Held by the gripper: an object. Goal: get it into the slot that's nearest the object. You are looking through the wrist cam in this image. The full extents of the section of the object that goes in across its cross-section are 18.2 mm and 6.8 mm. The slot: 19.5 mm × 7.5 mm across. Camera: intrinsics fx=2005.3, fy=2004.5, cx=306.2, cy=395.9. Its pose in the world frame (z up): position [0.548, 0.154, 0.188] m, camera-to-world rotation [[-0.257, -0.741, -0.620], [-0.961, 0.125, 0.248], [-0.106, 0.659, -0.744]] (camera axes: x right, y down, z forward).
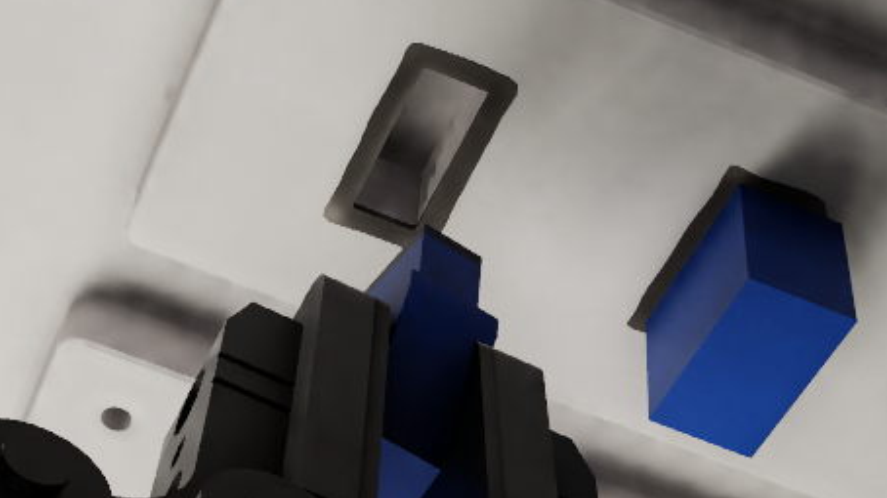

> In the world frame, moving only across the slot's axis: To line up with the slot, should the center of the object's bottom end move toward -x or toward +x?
+x
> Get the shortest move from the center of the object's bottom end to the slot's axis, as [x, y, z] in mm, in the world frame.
[4.7, -1.7, 0.0]
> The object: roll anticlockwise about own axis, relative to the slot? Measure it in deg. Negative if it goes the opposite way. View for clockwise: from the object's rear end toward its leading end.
-11.3
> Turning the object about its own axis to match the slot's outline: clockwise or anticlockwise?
anticlockwise
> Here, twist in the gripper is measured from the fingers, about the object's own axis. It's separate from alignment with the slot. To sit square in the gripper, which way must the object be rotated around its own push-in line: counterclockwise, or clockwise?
It must be rotated counterclockwise, by 8.5 degrees.
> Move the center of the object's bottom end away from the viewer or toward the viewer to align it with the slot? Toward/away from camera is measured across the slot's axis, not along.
toward
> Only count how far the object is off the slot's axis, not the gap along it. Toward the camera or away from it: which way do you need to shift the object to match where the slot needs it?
Toward
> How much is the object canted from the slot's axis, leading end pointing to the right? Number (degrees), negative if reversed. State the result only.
+0.7
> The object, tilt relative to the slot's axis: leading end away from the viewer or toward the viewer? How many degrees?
toward, 0.2 degrees
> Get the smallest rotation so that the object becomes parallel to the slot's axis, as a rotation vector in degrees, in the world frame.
[1, 0, 0]
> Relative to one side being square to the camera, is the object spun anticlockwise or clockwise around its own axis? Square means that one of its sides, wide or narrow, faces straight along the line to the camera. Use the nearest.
clockwise
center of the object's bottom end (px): (400, 298)
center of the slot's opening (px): (419, 151)
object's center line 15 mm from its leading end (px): (387, 399)
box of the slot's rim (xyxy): [350, 65, 491, 232]
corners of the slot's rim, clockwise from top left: (423, 65), (491, 92), (415, 232), (350, 207)
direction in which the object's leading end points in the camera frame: [0.12, -0.66, 0.74]
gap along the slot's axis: 18 mm
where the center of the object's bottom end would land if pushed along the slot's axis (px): (413, 190)
